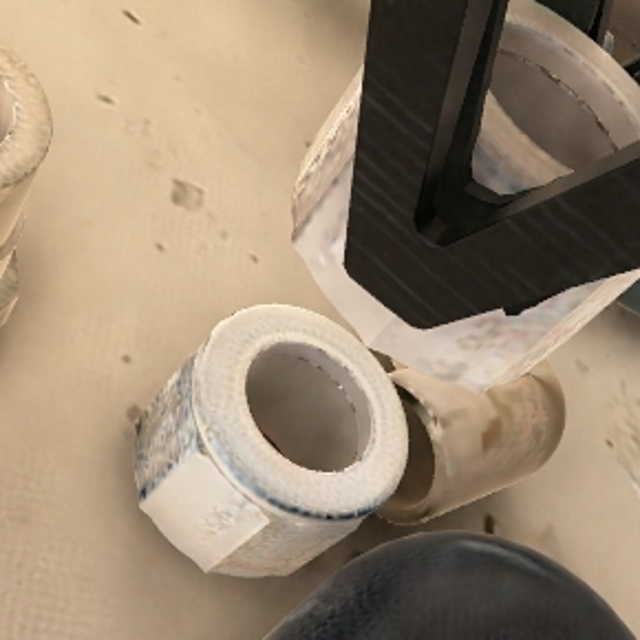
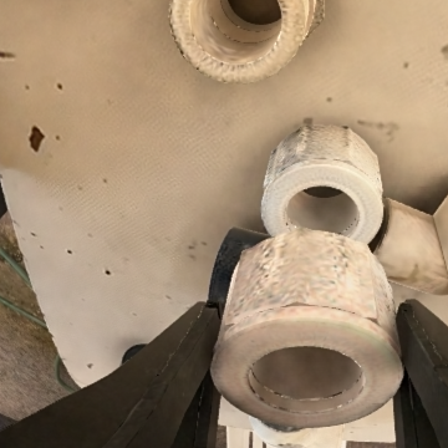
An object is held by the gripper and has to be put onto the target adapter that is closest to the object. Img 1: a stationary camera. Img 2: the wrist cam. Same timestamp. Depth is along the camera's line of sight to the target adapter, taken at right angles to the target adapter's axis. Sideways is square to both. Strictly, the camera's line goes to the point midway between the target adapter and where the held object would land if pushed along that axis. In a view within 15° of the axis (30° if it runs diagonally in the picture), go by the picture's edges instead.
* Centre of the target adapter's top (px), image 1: [311, 405]
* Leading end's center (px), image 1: [423, 262]
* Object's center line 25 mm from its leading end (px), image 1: [553, 115]
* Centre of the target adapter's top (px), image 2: [321, 216]
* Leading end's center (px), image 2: [309, 292]
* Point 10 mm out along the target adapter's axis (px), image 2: [320, 237]
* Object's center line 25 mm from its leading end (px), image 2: [306, 375]
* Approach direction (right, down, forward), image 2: [0.08, -0.49, 0.87]
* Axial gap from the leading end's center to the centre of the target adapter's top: 35.7 mm
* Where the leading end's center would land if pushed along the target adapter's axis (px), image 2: [315, 206]
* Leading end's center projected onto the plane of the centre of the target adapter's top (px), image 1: [286, 394]
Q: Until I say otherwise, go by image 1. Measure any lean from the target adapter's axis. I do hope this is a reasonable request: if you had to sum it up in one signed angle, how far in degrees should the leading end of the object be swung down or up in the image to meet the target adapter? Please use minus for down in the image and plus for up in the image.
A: +4°
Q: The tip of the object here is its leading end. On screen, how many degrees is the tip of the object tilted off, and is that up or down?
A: 4°, down
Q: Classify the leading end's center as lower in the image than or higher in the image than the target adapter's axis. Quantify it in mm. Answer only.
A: Higher, 3.8 mm
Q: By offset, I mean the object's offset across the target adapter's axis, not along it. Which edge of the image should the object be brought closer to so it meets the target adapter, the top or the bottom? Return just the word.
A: bottom
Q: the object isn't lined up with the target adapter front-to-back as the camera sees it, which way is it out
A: forward, toward the camera
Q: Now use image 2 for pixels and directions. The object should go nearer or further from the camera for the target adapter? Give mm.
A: Further, 3.8 mm.
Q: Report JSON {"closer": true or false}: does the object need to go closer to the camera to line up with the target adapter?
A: {"closer": false}
